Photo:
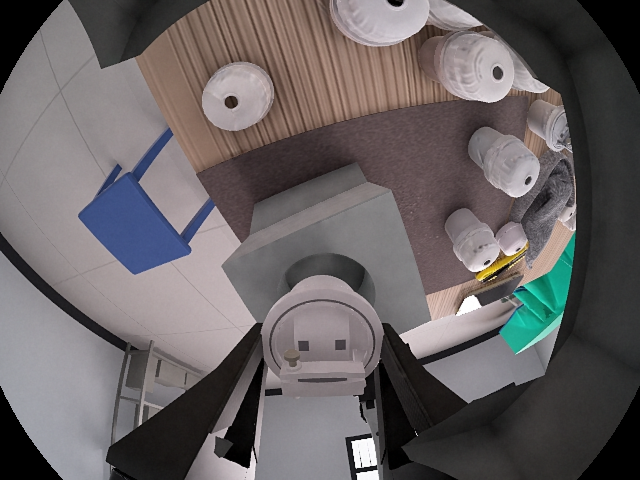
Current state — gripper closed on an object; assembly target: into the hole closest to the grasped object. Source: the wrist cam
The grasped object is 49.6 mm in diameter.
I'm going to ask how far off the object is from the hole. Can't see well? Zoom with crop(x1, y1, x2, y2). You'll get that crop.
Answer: crop(170, 180, 460, 470)
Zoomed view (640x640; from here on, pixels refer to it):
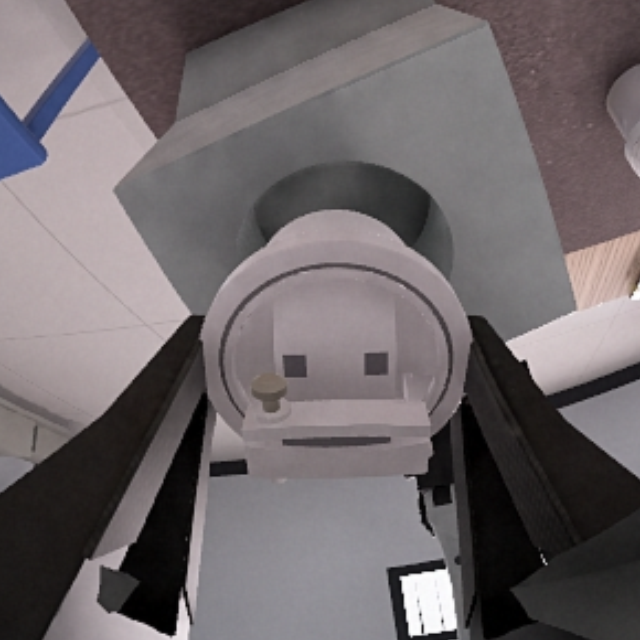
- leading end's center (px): (335, 286)
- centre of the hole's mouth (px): (345, 264)
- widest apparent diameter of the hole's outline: 218 px
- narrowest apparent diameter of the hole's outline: 186 px
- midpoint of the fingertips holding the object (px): (335, 336)
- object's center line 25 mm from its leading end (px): (336, 335)
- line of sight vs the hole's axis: 31 degrees
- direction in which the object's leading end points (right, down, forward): [0.01, -0.12, 0.99]
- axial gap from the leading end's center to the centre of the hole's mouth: 4.9 mm
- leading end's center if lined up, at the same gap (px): (345, 274)
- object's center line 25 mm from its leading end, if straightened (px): (337, 352)

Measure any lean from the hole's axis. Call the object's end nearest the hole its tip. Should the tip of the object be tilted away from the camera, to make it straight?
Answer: No

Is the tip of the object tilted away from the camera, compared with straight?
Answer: Yes

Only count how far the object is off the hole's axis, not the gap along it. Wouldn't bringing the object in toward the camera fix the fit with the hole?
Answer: Yes
